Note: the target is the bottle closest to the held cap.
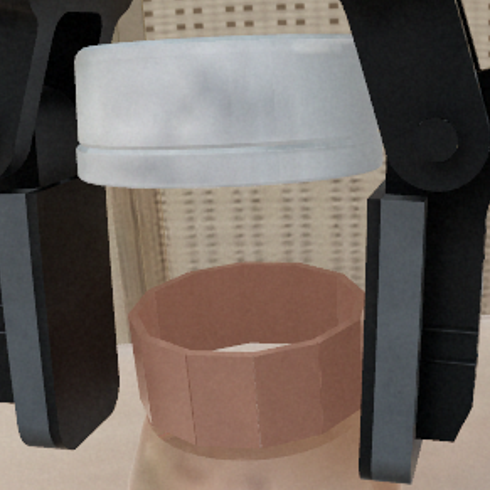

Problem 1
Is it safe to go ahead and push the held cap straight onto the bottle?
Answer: No. Swing the held cap's back end 8.3° to the near side, pivoting on its bottom. Move the held cap 1.0 mm right and 3.0 mm to the far side. Then guide it straight on.
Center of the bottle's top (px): (247, 302)
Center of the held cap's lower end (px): (230, 166)
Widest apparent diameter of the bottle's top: 237 px
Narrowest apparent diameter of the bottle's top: 95 px
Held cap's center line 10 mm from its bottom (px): (227, 93)
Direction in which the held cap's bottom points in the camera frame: [0.04, 0.92, 0.38]
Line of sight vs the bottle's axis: 66.7°
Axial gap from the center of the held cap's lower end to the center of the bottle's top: 21.5 mm
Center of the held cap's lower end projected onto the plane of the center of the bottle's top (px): (241, 311)
